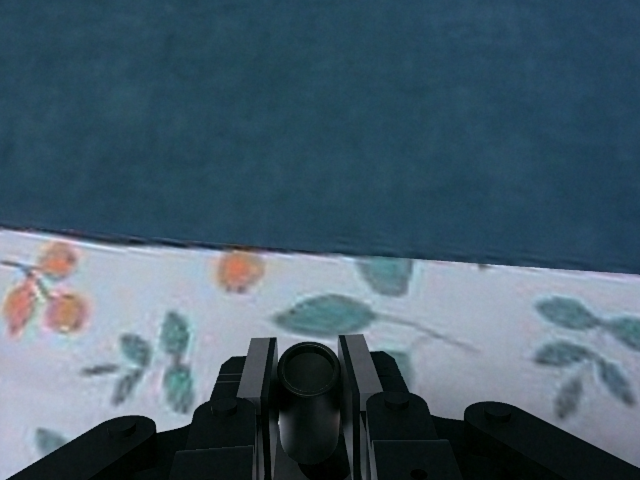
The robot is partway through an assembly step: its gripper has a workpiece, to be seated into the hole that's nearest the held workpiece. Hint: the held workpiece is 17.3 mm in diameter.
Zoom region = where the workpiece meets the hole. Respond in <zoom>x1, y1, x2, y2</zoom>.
<zoom>170, 230, 420, 480</zoom>
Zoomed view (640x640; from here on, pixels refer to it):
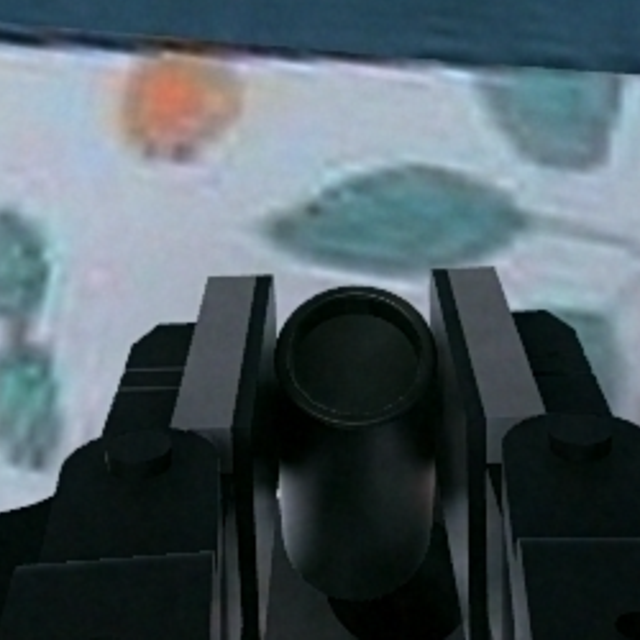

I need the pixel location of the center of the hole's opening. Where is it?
[400, 579]

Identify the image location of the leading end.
[356, 528]

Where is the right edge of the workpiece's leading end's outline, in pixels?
[430, 530]

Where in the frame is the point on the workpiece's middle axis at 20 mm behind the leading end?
[356, 446]

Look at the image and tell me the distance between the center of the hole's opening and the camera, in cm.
18.7 cm

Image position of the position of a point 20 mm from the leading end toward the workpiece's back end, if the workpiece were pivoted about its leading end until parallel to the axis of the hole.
[358, 422]

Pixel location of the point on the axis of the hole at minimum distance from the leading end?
[402, 540]

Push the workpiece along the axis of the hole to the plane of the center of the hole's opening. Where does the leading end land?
[356, 566]

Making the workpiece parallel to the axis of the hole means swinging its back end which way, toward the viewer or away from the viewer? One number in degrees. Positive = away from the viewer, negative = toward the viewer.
8

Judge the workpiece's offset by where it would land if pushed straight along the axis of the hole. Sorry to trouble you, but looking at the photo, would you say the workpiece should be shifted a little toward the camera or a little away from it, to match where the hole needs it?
toward

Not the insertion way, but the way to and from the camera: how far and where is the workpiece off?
1.4 mm too far from the camera

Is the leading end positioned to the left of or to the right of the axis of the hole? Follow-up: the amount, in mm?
left, 5.3 mm
